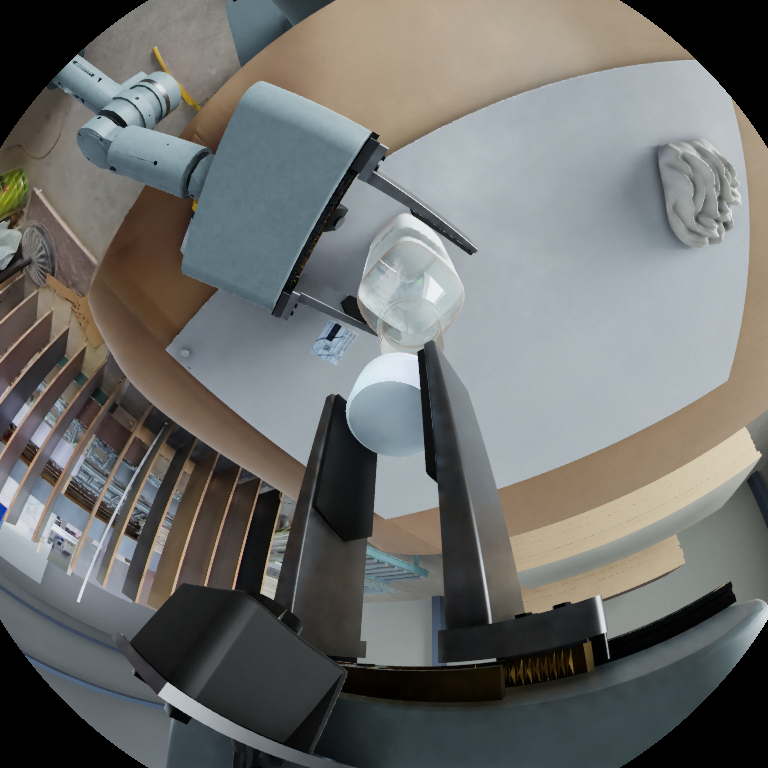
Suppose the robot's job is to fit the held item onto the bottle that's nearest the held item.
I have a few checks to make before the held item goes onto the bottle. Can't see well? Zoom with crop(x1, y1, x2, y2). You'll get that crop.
crop(240, 240, 480, 480)
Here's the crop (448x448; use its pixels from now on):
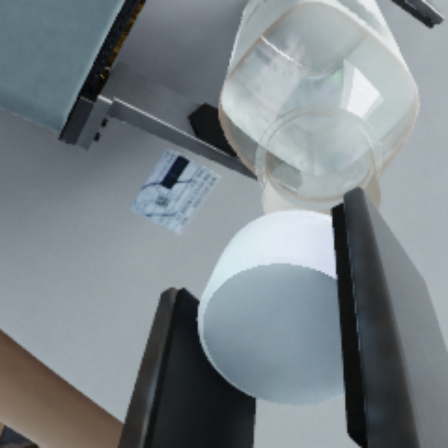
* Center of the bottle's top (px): [322, 201]
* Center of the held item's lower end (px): [300, 286]
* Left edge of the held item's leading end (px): [219, 283]
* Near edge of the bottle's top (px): [320, 149]
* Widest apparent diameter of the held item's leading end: 165 px
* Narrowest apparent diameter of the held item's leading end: 140 px
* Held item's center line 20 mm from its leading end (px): [287, 338]
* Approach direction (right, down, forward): [0.04, -0.67, 0.74]
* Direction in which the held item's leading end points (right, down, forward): [0.17, -0.49, 0.86]
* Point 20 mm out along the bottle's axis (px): [324, 247]
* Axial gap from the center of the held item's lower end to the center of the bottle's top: 37.0 mm
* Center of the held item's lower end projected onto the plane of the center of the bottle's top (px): [299, 192]
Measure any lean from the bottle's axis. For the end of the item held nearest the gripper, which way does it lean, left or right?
left
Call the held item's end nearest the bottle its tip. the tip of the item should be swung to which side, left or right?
left
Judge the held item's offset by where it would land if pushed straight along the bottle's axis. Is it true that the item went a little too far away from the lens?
No
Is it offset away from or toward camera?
Toward
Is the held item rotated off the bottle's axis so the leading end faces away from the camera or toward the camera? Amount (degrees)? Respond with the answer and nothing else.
Away, 12.8°
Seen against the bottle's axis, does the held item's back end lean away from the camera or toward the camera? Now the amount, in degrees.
Toward, 12.8°
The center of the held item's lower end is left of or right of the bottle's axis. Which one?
Left
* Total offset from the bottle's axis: 6.8 mm
